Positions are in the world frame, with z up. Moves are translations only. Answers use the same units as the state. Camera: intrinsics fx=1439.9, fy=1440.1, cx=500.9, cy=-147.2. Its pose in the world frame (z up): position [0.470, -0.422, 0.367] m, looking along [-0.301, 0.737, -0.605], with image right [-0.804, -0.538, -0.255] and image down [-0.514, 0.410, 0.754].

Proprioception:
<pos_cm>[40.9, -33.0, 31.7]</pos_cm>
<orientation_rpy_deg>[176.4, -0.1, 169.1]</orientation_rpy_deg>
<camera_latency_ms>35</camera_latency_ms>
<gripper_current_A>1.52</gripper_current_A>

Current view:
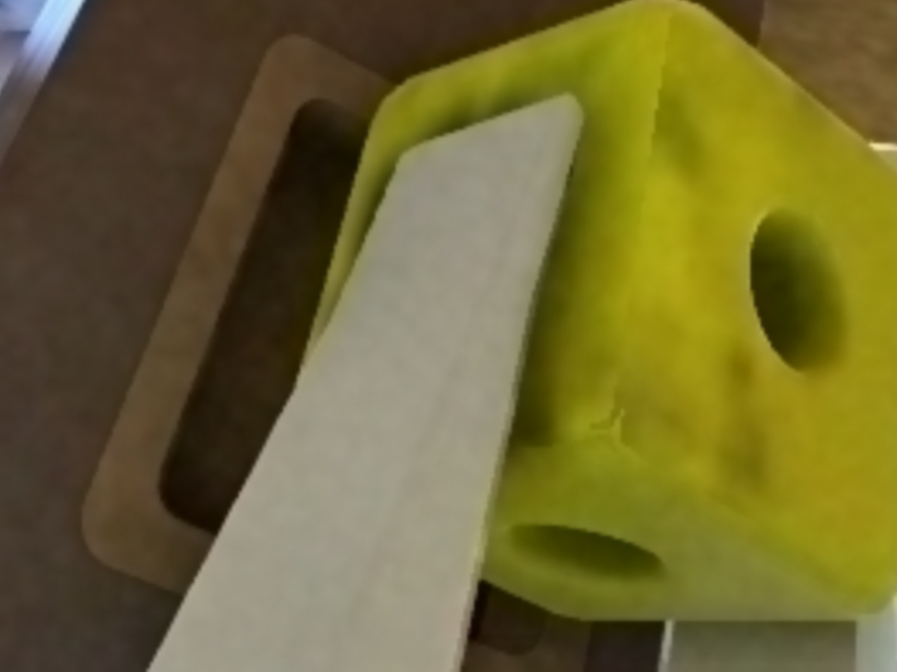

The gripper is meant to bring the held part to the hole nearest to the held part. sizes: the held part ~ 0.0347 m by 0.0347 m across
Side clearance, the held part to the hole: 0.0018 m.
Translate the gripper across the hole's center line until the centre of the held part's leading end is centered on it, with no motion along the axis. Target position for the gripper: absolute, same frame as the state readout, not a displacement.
[40.9, -33.0, 31.7]
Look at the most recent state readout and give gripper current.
1.52 A
